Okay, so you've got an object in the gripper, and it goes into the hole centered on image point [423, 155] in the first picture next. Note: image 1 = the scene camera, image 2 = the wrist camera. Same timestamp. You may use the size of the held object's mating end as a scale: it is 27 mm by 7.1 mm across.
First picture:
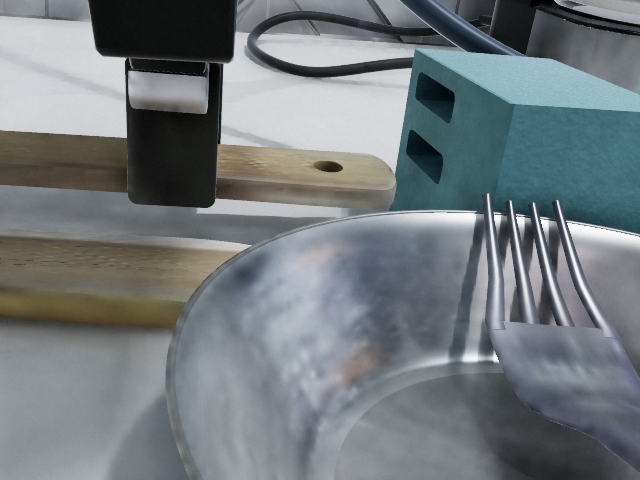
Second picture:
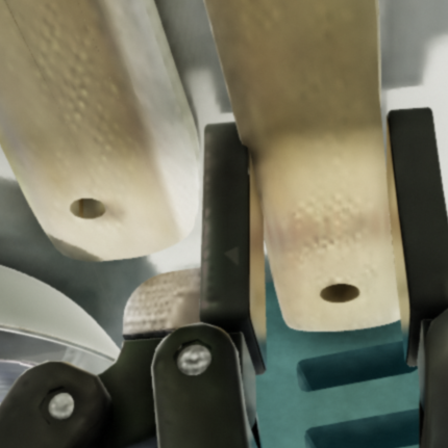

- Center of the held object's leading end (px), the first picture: (393, 181)
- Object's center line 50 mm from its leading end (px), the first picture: (214, 171)
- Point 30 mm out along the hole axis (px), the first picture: (319, 150)
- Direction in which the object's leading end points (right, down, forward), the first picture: [0.99, 0.04, 0.16]
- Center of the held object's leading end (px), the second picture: (347, 319)
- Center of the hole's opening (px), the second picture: (357, 365)
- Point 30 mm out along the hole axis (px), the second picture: (335, 307)
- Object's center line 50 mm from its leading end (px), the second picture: (327, 194)
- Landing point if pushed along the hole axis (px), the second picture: (352, 333)
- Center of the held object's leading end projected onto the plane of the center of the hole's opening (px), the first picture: (418, 182)
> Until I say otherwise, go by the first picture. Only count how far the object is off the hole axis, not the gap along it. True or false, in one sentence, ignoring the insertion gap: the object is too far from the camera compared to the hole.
True, it is too far from the camera.
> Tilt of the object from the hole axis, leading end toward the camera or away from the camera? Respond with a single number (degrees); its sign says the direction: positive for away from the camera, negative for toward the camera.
-5
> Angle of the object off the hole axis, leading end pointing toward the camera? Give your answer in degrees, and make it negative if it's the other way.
5
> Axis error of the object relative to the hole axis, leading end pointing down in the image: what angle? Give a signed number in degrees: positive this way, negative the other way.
1
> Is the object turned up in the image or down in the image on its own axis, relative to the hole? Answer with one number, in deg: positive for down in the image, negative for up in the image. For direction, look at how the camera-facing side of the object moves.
4
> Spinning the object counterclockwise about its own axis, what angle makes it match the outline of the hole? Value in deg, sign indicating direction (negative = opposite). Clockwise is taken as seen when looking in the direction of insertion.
4
